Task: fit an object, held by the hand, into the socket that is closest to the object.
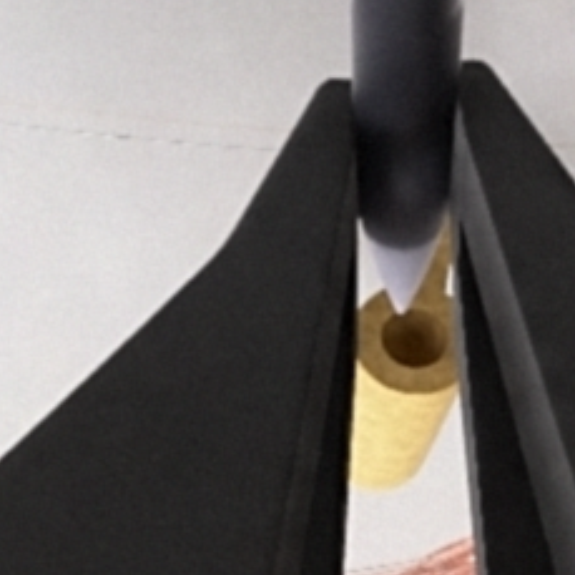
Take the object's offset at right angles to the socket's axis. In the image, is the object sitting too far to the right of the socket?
No
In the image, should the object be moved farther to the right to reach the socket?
Yes
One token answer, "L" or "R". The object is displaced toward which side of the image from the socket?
L
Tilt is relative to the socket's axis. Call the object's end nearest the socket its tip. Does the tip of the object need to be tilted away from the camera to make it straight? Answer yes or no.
no
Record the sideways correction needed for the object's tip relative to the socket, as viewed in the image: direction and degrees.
Left, 6°
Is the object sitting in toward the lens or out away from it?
in
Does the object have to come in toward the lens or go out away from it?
out
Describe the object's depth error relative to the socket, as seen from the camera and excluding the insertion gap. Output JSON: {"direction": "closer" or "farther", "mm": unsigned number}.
{"direction": "closer", "mm": 1.3}
